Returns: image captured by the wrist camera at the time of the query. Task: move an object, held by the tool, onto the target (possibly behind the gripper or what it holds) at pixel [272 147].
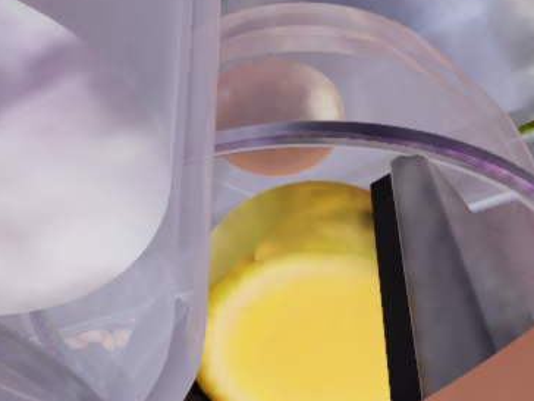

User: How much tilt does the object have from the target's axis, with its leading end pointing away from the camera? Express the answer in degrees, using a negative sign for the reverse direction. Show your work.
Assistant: If it were straight, the object would be seen about 56° from end-on
It's seen about 41° from end-on
Its back end leans 56 - 41 = 15° towards the camera, so its leading end points away from the camera
Final answer: 15

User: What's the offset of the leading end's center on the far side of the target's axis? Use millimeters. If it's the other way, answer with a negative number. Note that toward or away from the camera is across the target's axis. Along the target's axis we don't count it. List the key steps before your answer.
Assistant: Leading end at [311, 275], target at [272, 147]
Gap along the axis ≈ 32.1 mm
Pushed straight on, it lands at [305, 108]
Its miss has a component of 37.9 px towards the camera
Scale that way ≈ 4.2 px/mm
Offset = 37.9 / 4.2 = 9.0 mm
Final answer: -9.0

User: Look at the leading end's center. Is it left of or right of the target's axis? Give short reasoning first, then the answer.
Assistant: Leading end at [311, 275], target at [272, 147]
Gap along the axis ≈ 32.1 mm
Pushed straight on, it lands at [305, 108]
Its miss has a component of 33.2 px right
Scale that way ≈ 6.04 px/mm
Offset = 33.2 / 6.04 = 5.5 mm
Final answer: right

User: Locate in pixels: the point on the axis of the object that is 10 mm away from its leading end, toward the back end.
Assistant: [315, 328]

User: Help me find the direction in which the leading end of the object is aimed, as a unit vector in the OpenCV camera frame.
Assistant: [-0.01, -0.53, 0.85]

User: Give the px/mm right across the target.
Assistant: 5.9
